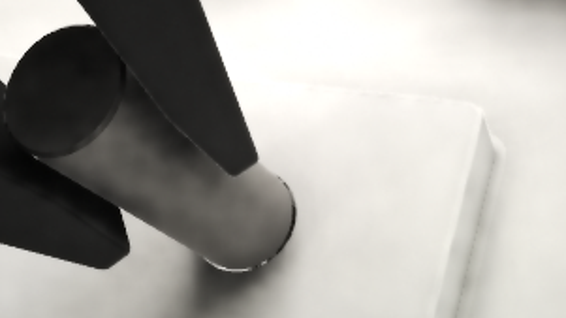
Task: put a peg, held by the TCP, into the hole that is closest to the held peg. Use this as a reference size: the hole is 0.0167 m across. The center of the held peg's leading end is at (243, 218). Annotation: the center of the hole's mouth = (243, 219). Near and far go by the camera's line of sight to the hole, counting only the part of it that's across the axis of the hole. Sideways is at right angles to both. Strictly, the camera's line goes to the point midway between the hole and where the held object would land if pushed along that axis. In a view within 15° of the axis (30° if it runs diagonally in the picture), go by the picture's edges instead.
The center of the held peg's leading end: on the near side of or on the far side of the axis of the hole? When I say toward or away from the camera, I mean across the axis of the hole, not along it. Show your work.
Leading end at (243, 218), hole at (243, 219)
Gap along the axis ≈ 2.9 mm
Pushed straight in, it lands at (250, 225)
Its miss has a component of 10.0 px to the near side
Scale that way ≈ 5.62 px/mm
Offset = 10.0 / 5.62 = 1.8 mm
Final answer: Near side

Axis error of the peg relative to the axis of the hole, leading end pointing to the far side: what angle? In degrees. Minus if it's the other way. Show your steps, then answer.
Leading end at (243, 218)
30 mm back along its center line: (146, 149)
If it were straight, that would be at (160, 128)
The difference has a component of 5.0 px to the near side
At about 6.33 px/mm, that's 5.0 / 6.33 = 0.8 mm
Its back end leans asin(0.8 / 30) = 2° that way, so its leading end points to the far side
Final answer: 2

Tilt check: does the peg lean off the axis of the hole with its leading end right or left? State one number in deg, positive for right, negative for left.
6

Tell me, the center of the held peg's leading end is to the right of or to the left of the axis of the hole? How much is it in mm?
Right, 0.1 mm

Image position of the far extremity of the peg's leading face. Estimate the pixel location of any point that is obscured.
(213, 185)
